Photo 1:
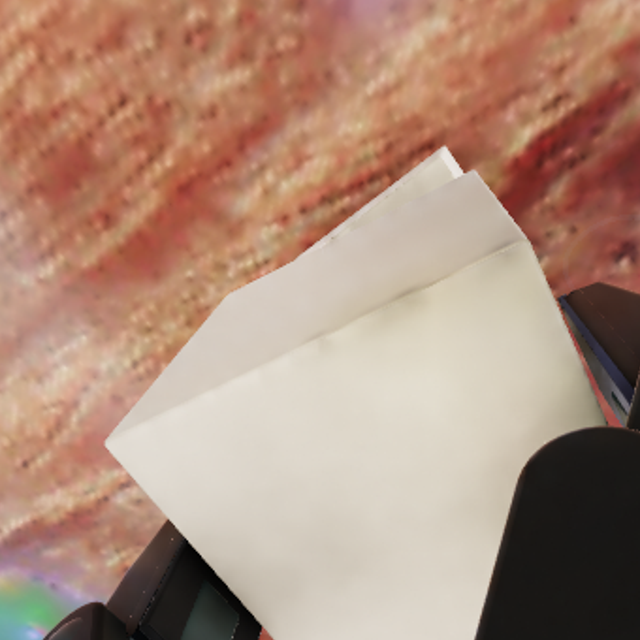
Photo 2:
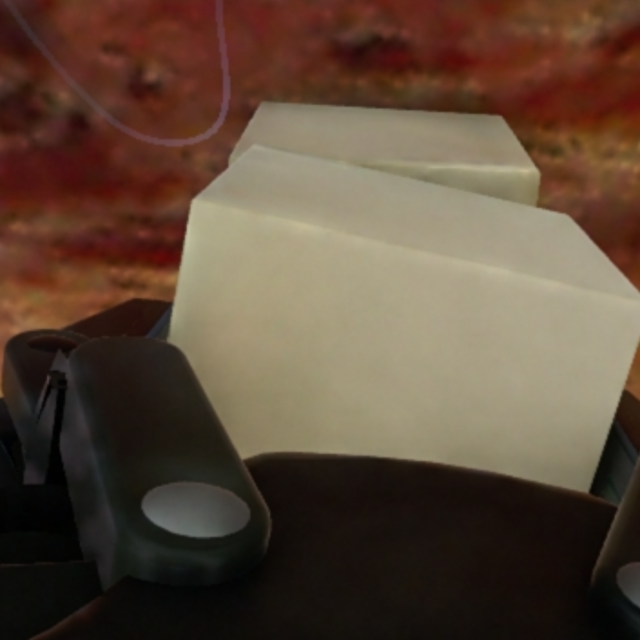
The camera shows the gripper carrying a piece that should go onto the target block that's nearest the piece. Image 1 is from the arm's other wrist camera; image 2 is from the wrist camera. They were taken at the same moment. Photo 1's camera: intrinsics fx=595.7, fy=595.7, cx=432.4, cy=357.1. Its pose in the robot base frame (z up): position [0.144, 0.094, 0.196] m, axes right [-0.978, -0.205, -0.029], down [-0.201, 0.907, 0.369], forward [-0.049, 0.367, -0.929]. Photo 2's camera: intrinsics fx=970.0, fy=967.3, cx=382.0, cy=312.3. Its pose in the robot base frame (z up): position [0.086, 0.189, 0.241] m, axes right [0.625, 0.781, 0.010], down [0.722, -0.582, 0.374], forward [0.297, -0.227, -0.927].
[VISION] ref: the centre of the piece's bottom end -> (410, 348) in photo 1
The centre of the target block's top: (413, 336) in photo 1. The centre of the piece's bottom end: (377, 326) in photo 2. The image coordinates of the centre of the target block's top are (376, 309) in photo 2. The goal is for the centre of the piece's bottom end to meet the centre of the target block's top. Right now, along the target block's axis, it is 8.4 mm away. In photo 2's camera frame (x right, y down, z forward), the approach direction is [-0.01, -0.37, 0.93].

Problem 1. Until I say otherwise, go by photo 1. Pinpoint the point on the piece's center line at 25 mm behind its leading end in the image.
(409, 401)

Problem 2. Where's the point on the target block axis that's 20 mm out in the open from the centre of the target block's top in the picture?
(407, 368)

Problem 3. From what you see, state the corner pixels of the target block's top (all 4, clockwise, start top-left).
(238, 307), (440, 153), (585, 365), (391, 483)

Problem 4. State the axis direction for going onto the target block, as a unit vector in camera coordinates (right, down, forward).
[0.03, -0.37, 0.93]

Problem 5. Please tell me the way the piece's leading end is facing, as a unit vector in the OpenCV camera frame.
[-0.03, -0.42, 0.91]

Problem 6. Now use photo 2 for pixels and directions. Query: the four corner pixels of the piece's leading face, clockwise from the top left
(254, 140), (570, 214), (487, 493), (198, 431)

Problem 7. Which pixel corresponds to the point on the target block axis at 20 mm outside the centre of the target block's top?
(377, 350)

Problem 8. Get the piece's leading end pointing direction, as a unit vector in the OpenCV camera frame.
[0.00, -0.30, 0.96]

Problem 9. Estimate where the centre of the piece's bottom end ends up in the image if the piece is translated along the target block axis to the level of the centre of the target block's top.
(377, 310)

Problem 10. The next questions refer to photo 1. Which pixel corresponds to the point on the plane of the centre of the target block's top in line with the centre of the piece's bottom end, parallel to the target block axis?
(412, 336)

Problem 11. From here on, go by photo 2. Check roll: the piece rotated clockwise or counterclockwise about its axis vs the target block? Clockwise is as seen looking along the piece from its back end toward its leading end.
clockwise

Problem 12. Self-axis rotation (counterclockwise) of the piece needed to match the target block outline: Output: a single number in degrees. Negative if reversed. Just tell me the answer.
10

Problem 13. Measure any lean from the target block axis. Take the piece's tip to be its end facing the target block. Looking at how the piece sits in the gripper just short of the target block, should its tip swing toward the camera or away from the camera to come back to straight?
Its tip should swing 5° toward the camera.

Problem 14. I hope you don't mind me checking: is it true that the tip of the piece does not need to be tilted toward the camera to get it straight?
No

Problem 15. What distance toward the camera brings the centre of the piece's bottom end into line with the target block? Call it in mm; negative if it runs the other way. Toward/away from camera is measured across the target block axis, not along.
0.2
